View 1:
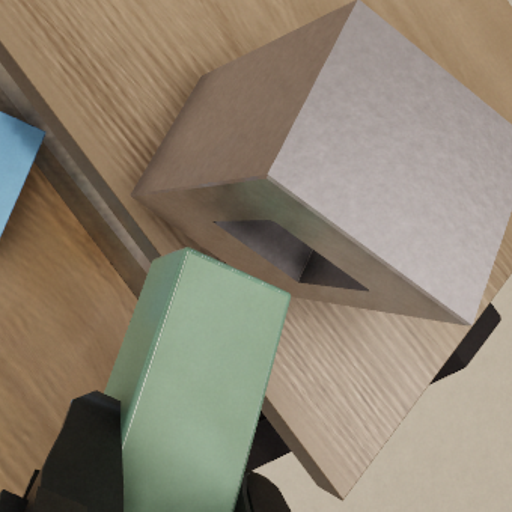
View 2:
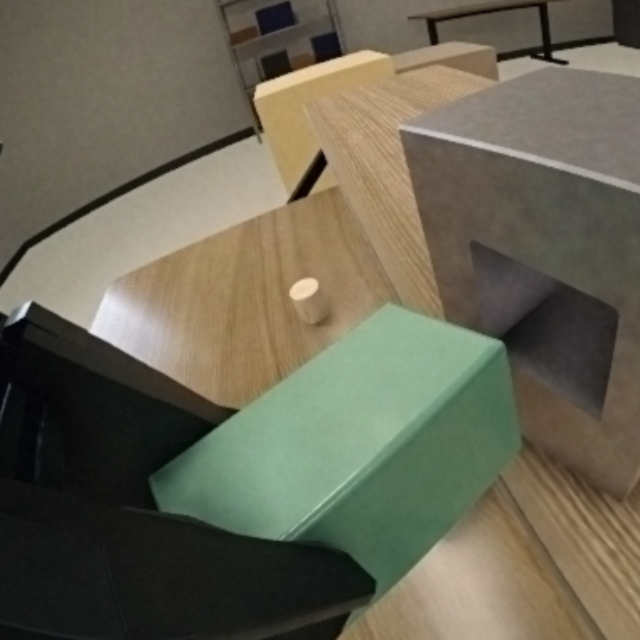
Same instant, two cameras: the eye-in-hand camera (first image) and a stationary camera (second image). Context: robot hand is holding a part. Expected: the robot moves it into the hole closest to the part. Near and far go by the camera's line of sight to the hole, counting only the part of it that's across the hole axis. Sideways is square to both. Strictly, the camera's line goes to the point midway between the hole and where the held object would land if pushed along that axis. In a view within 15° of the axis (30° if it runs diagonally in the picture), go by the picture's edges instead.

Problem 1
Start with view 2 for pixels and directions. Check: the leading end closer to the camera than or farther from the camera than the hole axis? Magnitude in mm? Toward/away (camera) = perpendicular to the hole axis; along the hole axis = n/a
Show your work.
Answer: View 2: leading end at (457,373), hole at (538,334)
View 1: leading end at (218,274), hole at (286,254)
Let g be the gap along the axis, d the offset away from view 2's camera, and s the offset downward in view 2
s ≈ -4.9 mm
In view 2 it looks 17.5 mm out along the axis: 0.86 g + 0.5 d + 0.02 s = 17.5
In view 1 it looks -13.4 mm across the axis (right is positive): -0.88 d + 0.48 s = -13.4
Solving: g = 13.2 mm, d = 12.6 mm
Answer: 12.6 mm farther
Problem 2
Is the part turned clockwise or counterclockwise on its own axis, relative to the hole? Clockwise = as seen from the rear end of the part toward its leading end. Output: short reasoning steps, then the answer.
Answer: Across its leading end, its midline runs from (408,350) to (517,399)
Matched to the hole, that would run from (406,344) to (518,406)
So it's rolled about 8° counterclockwise
Answer: Counterclockwise
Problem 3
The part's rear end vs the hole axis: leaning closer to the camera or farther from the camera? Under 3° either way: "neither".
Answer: Closer
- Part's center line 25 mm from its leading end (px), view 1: (188,369)
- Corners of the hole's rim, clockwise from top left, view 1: (211,221), (272,219), (372,292), (298,282)
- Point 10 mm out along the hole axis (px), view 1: (270,287)
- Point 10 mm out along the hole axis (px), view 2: (503,367)
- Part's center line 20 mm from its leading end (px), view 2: (388,437)
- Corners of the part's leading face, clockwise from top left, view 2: (389,297), (507,338), (525,444), (424,395)
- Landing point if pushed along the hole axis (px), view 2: (500,336)
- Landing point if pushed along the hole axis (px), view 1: (240,231)
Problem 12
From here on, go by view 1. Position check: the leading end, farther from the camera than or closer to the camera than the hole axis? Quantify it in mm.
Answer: 2.2 mm farther
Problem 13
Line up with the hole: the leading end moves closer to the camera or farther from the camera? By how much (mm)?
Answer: 2.2 mm closer
